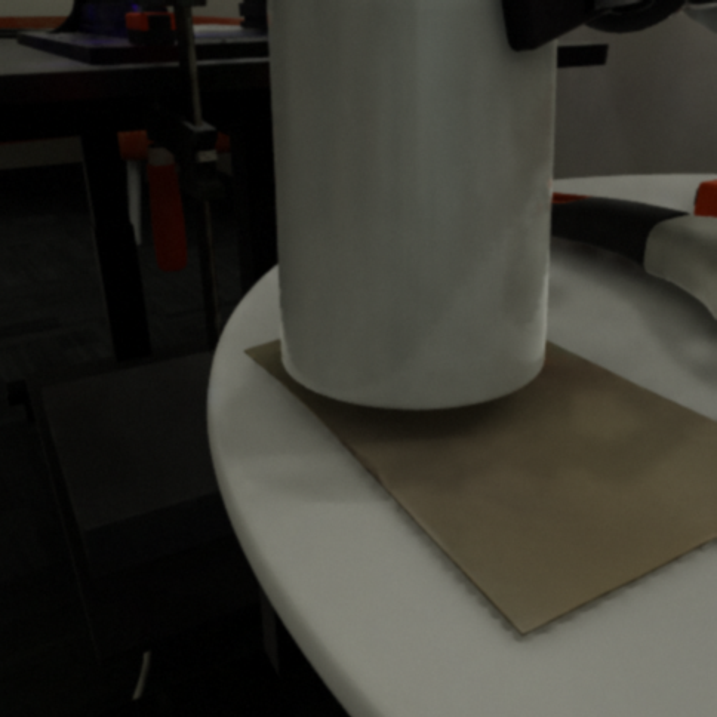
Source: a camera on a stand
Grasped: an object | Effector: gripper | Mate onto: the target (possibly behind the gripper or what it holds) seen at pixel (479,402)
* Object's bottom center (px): (409, 354)
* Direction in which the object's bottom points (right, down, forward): [0.03, 0.91, 0.41]
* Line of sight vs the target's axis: 61°
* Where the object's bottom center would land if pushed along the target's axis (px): (409, 372)
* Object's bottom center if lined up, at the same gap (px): (481, 382)
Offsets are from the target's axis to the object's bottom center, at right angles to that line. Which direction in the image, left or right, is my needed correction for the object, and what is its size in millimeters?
Right, 24.7 mm
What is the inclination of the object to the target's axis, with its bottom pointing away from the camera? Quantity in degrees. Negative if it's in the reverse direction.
-3
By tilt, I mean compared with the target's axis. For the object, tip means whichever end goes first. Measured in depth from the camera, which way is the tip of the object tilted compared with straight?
Toward the camera
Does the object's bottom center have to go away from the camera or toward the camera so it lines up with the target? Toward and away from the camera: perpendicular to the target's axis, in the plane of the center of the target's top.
Toward
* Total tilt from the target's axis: 3°
